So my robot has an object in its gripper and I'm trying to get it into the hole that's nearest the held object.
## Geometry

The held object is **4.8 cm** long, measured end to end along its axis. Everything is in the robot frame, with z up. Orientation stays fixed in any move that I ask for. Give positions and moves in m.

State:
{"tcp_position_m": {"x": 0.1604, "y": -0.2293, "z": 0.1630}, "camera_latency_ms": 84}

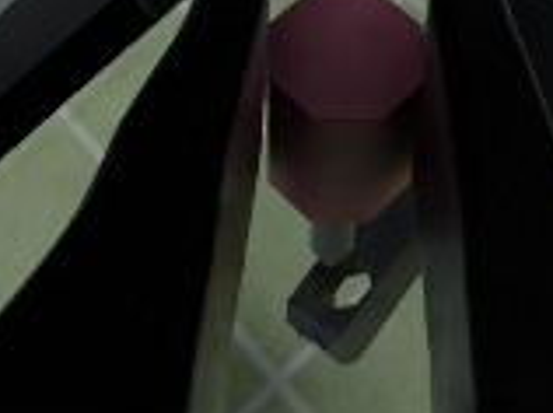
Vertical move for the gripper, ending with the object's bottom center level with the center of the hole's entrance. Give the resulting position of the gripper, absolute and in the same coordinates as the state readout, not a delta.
{"x": 0.1604, "y": -0.2293, "z": 0.1584}
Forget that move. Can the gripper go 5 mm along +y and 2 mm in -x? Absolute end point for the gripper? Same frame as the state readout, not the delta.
{"x": 0.1584, "y": -0.2243, "z": 0.1630}
